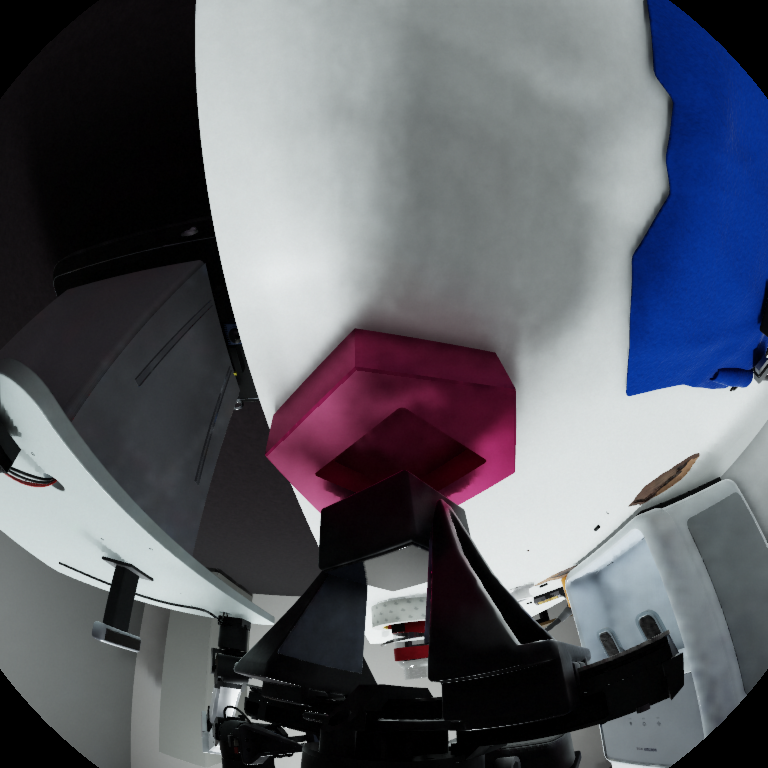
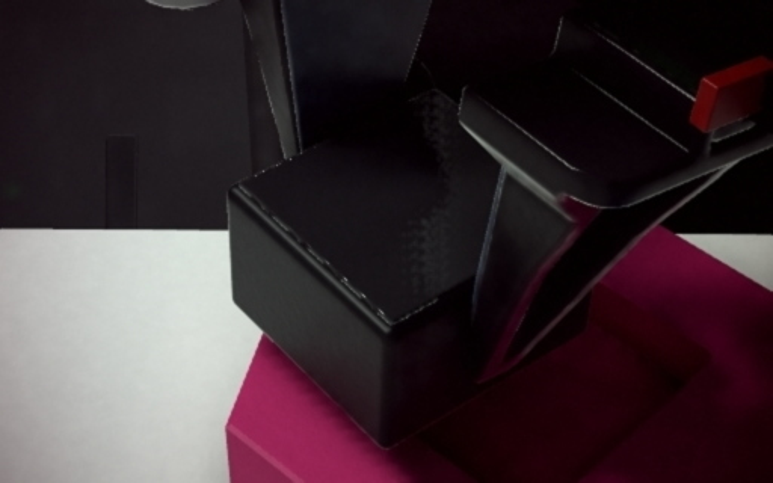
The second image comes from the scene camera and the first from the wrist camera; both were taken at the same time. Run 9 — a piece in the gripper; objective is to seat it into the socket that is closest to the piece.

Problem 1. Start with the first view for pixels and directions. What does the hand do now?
Twist the piece 7.9° counterclockwise, as seen from its tail end. Move the piece 5.5 mm right and 21.0 mm to the near side. Then guide it straight in.
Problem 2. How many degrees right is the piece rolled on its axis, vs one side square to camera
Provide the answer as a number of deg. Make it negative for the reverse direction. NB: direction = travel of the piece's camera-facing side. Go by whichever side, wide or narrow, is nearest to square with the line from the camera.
-35.1
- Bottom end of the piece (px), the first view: (395, 510)
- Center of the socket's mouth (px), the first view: (402, 469)
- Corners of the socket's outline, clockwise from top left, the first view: (313, 474), (401, 405), (488, 460), (403, 510)
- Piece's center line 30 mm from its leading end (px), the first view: (400, 570)
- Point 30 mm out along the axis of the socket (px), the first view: (411, 533)
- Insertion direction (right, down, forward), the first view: [-0.07, -0.65, 0.76]
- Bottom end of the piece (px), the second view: (408, 317)
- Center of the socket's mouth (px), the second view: (519, 360)
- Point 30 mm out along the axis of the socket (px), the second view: (529, 249)
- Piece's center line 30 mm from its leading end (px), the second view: (414, 200)
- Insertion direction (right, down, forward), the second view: [-0.01, 0.72, 0.69]
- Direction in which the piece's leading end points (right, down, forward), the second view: [-0.03, 0.73, 0.68]
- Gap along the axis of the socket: 8.1 mm
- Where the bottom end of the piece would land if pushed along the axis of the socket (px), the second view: (407, 346)
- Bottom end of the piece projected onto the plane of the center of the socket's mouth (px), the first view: (393, 495)
